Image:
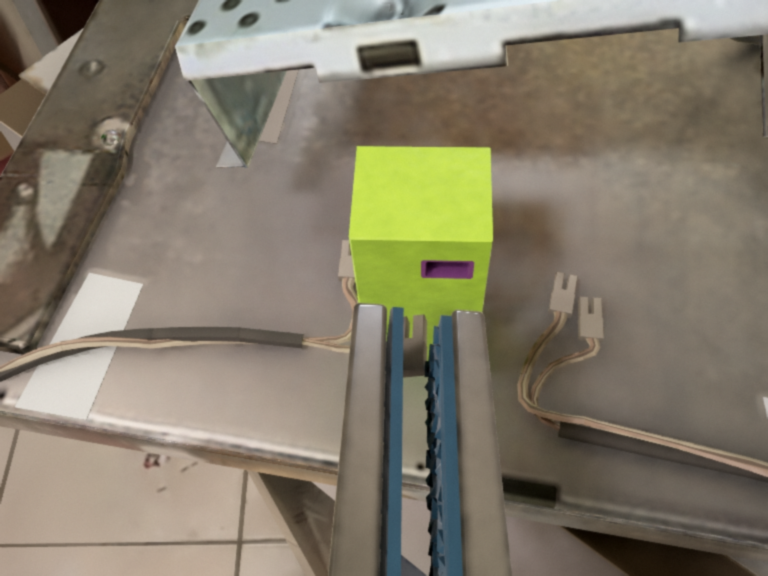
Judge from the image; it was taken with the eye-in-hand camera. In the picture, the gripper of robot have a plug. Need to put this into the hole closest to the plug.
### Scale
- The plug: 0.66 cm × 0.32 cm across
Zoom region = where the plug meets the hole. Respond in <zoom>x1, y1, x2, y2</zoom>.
<zoom>350, 220, 520, 390</zoom>
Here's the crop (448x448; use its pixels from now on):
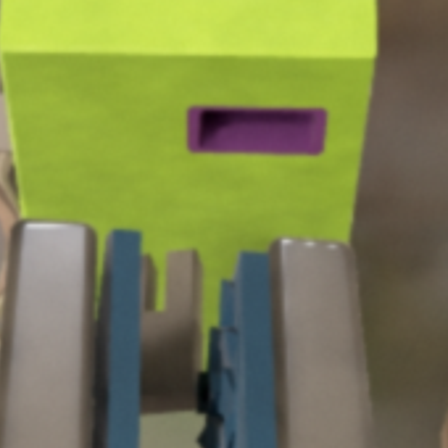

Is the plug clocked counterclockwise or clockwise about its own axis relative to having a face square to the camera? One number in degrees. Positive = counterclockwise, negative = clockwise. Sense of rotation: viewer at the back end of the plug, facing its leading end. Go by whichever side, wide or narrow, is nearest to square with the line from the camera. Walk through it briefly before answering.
Across its leading end, its midline runs from (124, 265) to (199, 257)
Square to the camera, that would run from (123, 259) to (200, 263)
So it's rolled about 16° counterclockwise
=> +16

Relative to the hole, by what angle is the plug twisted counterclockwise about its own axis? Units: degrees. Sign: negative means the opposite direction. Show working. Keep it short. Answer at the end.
Across its leading end, its midline runs from (124, 265) to (199, 257)
Matched to the hole, that would run from (123, 260) to (200, 262)
So it's rolled about 14° counterclockwise
=> +14

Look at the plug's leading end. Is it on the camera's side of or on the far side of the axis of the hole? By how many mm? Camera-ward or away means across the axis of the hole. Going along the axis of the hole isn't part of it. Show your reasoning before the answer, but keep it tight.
Leading end at (162, 261), hole at (256, 131)
Gap along the axis ≈ 12.5 mm
Pushed straight in, it lands at (166, 129)
Its miss has a component of 0.4 px away from the camera
Scale that way ≈ 6.34 px/mm
Offset = 0.4 / 6.34 = 0.1 mm
=> Far side, 0.1 mm

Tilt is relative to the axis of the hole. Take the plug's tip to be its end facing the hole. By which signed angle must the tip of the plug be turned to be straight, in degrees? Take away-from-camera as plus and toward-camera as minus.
-5°

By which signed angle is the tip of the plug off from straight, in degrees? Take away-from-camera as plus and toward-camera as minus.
+5°

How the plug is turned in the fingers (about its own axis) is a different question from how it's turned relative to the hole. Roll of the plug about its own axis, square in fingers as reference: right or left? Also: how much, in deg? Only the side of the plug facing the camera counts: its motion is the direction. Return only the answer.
Left, 21°

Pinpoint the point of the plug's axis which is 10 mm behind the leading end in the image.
(157, 369)

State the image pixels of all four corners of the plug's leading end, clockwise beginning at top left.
(119, 254), (194, 246), (204, 267), (130, 275)

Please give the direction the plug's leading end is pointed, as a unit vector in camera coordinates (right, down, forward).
[0.06, -0.82, 0.58]

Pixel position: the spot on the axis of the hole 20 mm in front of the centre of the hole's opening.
(254, 348)

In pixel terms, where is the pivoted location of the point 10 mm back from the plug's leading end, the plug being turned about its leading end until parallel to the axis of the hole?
(158, 374)
